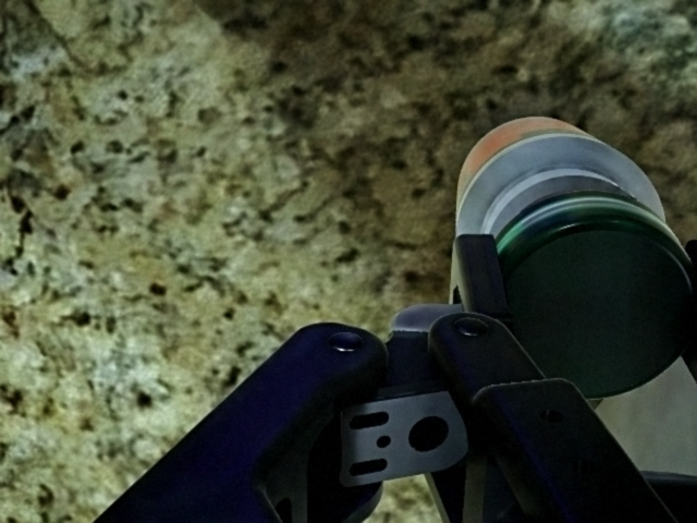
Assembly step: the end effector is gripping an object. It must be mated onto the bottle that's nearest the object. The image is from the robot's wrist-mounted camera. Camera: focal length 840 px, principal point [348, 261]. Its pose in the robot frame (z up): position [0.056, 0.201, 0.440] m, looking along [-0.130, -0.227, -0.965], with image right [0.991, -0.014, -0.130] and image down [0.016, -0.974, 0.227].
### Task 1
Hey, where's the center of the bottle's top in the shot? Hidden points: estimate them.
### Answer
[570, 260]
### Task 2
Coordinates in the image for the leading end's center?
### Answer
[579, 281]
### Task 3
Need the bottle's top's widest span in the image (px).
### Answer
177
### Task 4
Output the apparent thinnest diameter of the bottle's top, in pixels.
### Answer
164
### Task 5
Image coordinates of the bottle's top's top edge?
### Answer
[575, 174]
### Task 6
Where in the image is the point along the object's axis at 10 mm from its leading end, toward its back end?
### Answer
[588, 306]
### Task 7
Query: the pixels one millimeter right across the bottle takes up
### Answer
4.7
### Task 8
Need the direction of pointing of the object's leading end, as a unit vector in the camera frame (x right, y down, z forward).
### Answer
[0.07, -0.45, 0.89]
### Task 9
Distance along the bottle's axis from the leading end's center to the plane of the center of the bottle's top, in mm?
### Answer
Can't tell exactly from nearly end-on: roughly 9 to 29 mm. A side view would help.
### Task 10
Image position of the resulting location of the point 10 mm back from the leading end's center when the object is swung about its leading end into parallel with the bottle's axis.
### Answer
[587, 294]
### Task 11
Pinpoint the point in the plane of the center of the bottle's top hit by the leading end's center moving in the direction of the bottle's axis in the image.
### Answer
[568, 261]
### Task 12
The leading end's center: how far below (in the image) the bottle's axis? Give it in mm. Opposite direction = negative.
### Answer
0.3
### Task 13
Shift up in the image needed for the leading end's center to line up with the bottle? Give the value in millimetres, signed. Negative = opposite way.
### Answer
0.3
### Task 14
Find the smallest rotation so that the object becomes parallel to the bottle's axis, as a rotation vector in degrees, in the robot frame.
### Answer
[-13, -3, 0]
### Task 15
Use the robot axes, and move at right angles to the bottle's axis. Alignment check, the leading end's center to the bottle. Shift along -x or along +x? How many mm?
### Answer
0.3 mm +x
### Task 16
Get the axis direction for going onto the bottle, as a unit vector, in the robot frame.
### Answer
[0.00, 0.00, -1.00]
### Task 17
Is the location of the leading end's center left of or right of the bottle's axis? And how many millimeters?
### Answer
0.3 mm left
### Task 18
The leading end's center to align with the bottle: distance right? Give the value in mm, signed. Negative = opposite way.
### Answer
0.3
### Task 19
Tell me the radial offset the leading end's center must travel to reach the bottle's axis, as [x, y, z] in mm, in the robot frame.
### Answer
[0.3, 0.3, 0.0]
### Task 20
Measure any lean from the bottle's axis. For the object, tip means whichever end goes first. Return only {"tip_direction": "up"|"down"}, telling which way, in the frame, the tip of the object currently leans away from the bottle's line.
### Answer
{"tip_direction": "up"}
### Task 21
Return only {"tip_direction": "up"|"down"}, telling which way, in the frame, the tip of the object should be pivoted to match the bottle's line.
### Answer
{"tip_direction": "down"}
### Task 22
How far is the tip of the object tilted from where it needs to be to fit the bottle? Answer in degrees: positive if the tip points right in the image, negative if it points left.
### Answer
-3.1°
